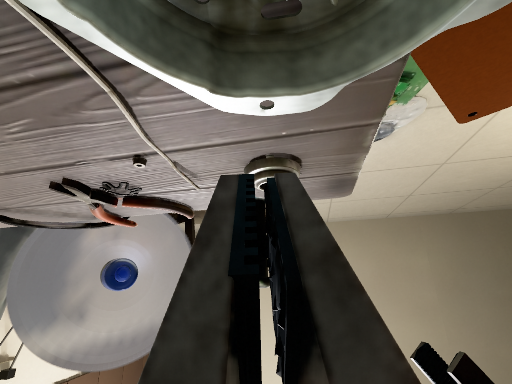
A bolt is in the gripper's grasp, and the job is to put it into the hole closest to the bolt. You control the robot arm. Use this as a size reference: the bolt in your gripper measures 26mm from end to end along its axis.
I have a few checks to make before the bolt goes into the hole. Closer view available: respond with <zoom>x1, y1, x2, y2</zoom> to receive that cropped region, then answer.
<zoom>100, 30, 350, 280</zoom>
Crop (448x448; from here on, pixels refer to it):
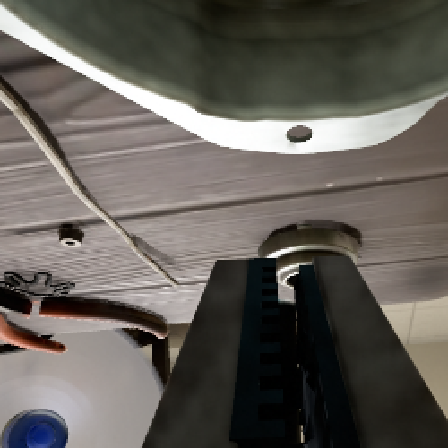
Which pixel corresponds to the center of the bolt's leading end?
(283, 301)
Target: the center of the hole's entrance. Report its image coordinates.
(299, 134)
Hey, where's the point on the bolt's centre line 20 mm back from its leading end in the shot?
(287, 421)
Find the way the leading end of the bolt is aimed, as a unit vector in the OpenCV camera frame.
[-0.03, -0.96, 0.28]
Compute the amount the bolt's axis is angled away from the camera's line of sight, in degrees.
75 degrees
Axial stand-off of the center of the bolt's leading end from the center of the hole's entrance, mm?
27 mm
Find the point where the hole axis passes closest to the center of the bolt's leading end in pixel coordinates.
(307, 280)
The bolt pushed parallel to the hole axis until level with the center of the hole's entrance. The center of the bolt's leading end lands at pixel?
(278, 167)
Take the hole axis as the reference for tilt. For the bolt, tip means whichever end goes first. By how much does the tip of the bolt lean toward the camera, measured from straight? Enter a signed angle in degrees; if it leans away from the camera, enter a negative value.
3°
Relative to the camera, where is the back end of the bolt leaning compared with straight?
Away from the camera
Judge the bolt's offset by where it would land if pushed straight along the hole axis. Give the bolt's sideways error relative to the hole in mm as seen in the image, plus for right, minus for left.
-4 mm
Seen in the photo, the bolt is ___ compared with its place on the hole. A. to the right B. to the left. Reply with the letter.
B
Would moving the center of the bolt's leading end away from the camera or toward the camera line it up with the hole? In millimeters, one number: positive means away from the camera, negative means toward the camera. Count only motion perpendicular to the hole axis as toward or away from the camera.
-10
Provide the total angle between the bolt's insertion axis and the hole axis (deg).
3 degrees
